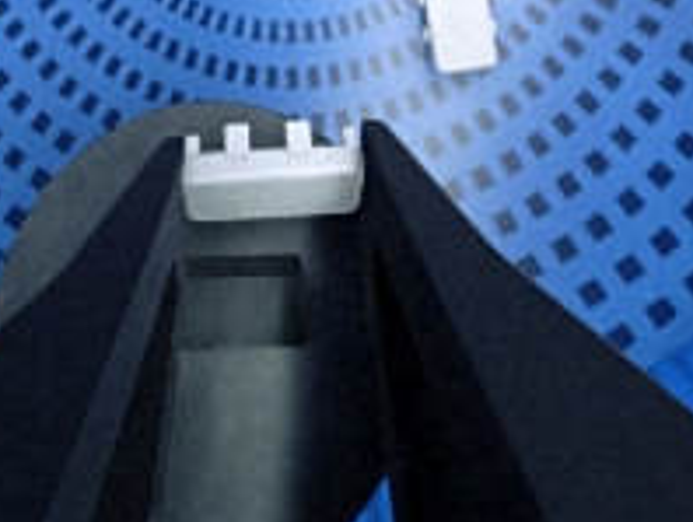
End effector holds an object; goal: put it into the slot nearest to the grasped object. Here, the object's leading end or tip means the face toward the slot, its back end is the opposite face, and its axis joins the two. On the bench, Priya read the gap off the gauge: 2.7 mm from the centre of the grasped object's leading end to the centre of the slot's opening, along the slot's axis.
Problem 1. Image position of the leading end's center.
x=272, y=196

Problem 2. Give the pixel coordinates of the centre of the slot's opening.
x=203, y=300

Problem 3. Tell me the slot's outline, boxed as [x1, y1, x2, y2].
[93, 253, 312, 352]

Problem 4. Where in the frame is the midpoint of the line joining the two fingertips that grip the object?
x=273, y=164

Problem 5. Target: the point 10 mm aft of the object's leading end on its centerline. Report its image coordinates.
x=272, y=165

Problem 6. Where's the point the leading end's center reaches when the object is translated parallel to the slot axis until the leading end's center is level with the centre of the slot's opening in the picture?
x=271, y=203

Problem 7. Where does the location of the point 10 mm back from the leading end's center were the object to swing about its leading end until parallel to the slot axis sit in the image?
x=272, y=167

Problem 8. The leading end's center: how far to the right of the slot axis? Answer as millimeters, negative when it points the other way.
10

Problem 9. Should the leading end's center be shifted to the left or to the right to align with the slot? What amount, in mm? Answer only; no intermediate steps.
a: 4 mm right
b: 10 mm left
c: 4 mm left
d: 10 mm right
b

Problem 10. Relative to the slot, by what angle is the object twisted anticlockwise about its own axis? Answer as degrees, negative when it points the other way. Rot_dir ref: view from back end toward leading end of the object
1

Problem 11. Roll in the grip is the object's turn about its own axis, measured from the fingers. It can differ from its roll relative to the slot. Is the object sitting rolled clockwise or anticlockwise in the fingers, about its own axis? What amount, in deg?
Anticlockwise, 4°

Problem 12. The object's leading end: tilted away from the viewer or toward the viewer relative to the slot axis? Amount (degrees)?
Toward, 1°

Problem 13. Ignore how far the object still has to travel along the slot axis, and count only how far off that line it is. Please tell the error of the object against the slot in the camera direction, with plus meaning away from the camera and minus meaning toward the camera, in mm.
+12 mm

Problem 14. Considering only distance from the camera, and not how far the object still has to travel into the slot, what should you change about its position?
Move it closer to the camera
